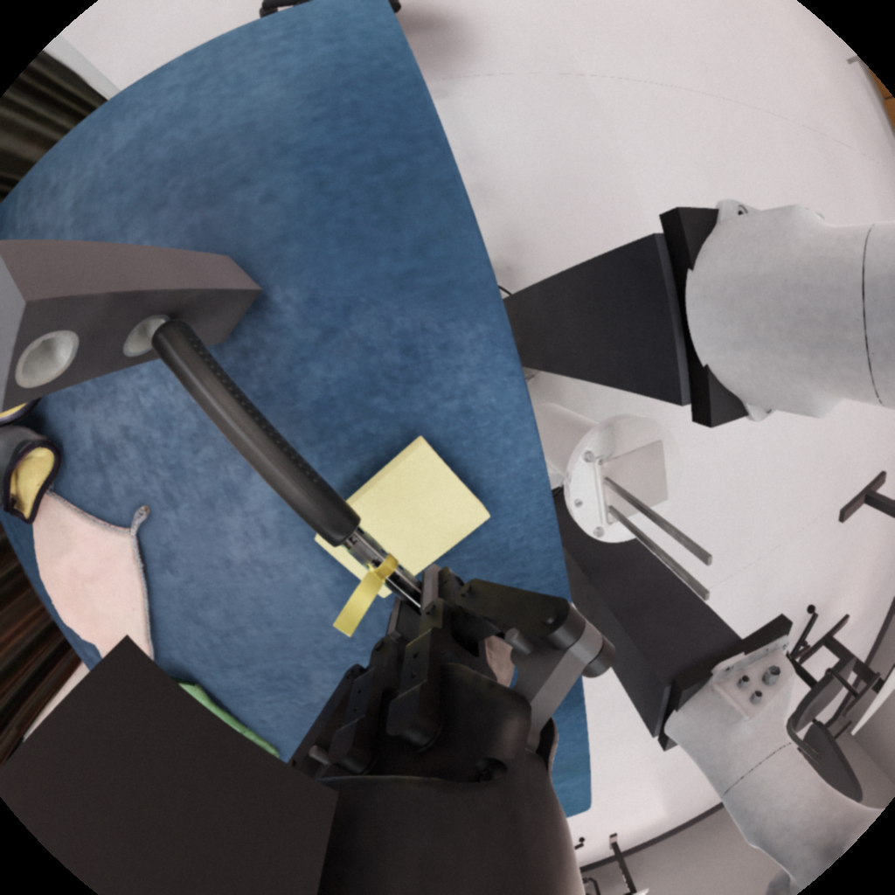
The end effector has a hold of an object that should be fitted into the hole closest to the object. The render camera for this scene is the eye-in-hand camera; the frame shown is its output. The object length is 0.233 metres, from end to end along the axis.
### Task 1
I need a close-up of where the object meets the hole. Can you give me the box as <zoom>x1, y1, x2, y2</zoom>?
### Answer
<zoom>80, 270, 320, 510</zoom>
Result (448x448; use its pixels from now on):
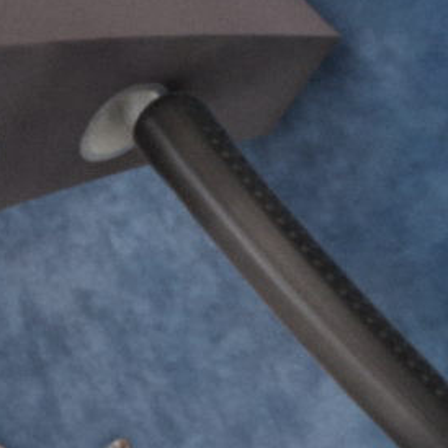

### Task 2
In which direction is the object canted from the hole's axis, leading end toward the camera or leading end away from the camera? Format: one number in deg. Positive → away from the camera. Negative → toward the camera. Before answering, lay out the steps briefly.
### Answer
If it were straight, the object would be seen about 63° from end-on
It's seen about 58° from end-on
Its back end leans 63 - 58 = 5° toward the camera, so its leading end points away from the camera
=> +5

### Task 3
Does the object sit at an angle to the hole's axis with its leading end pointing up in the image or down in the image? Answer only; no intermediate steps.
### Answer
Up

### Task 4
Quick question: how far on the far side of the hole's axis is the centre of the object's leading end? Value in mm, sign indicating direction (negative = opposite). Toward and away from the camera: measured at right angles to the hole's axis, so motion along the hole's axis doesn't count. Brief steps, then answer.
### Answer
Leading end at x=164, y=115, hole at x=125, y=122
Gap along the axis ≈ 5.4 mm
Pushed straight in, it lands at x=152, y=102
Its miss has a component of 6.1 px away from the camera
Scale that way ≈ 1.73 px/mm
Offset = 6.1 / 1.73 = 3.5 mm
=> +3.5

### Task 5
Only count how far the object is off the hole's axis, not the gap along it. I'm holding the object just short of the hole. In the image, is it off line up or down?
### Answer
up

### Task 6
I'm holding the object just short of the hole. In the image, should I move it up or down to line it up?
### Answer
down
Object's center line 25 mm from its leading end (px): x=215, y=181
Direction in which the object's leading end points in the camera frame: [-0.68, -0.71, -0.15]
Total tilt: 6°
